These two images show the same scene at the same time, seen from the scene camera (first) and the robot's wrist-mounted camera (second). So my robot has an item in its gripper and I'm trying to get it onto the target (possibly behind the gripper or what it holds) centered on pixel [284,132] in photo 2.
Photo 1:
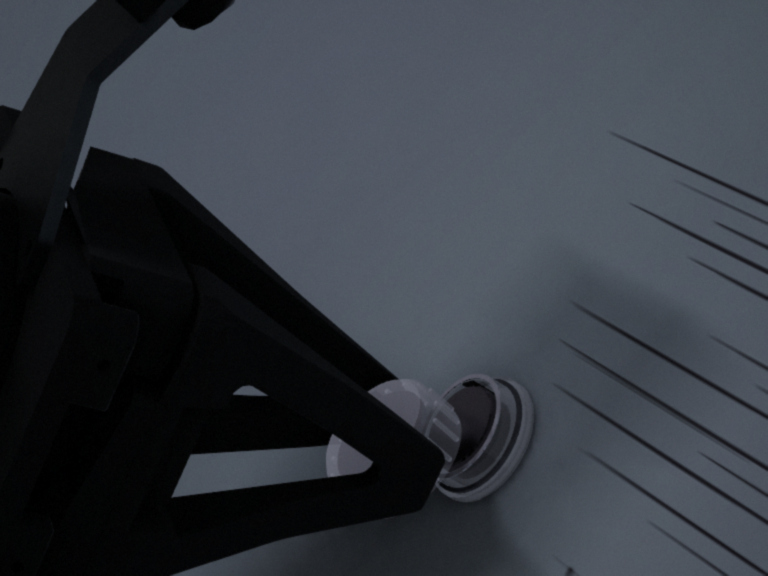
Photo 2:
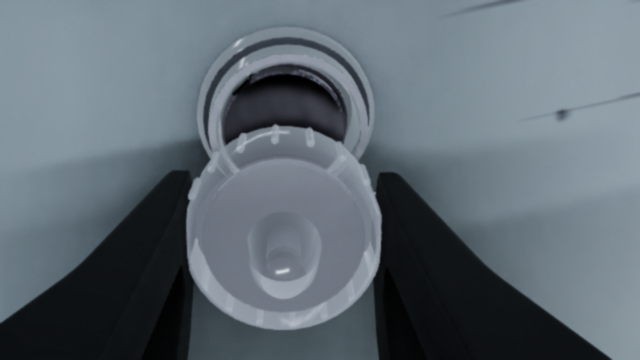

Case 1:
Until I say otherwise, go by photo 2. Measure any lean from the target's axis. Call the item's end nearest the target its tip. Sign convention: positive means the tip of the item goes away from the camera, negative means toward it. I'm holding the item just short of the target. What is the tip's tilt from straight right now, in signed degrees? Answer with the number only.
9
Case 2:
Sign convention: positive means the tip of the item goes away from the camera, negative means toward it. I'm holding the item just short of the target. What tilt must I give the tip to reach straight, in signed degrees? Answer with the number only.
-9
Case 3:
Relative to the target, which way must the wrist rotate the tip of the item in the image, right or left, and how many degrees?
Left, 2 degrees
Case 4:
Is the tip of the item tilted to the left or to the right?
The tip is tilted to the right.
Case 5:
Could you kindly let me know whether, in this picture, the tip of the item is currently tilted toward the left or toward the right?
The tip is tilted toward the right.
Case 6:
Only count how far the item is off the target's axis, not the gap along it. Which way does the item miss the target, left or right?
left
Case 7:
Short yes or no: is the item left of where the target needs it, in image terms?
Yes
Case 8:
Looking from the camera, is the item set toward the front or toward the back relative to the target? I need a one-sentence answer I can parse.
It is set toward the back.
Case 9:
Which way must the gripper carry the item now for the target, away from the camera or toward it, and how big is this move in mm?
Toward the camera, 13 mm.
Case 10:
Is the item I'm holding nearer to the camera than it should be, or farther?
It's farther than it should be.
